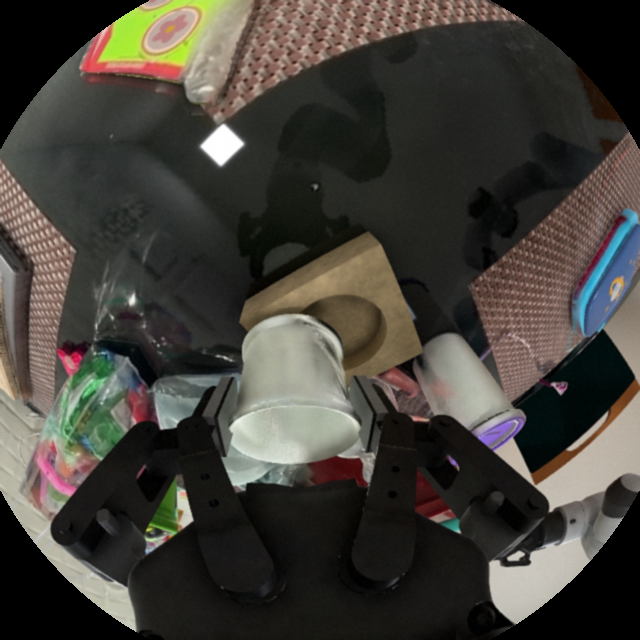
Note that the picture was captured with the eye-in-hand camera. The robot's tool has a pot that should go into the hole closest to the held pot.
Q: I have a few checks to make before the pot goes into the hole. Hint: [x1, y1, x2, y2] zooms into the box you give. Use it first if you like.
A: [140, 220, 420, 500]
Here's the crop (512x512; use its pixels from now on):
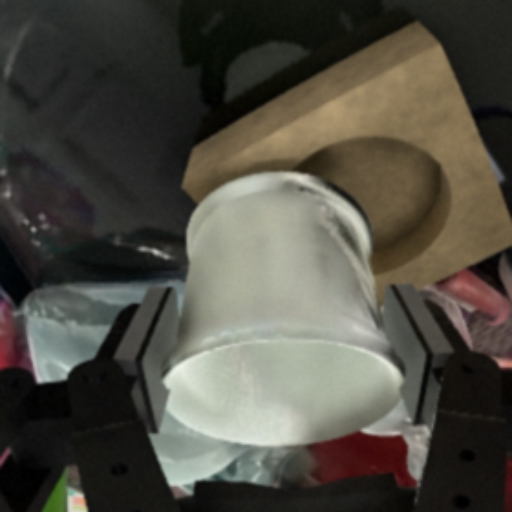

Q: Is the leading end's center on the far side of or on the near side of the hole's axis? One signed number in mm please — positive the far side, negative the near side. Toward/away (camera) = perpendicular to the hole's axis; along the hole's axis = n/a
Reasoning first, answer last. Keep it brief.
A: Leading end at [279, 243], hole at [363, 216]
Gap along the axis ≈ 7.1 mm
Pushed straight in, it lands at [279, 230]
Its miss has a component of 3.9 px to the far side
Scale that way ≈ 2.12 px/mm
Offset = 3.9 / 2.12 = 1.8 mm
Answer: +1.8

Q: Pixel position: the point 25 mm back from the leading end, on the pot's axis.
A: [280, 299]

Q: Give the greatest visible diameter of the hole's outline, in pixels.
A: 182

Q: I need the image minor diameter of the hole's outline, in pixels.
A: 139

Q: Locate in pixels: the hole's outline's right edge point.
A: [451, 204]

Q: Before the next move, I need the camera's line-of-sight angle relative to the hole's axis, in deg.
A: 40

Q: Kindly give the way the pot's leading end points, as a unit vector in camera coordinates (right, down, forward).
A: [-0.08, -0.60, 0.80]

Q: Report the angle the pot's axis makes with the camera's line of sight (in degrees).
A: 45

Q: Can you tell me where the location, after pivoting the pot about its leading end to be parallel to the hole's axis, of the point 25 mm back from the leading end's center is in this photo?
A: [281, 298]
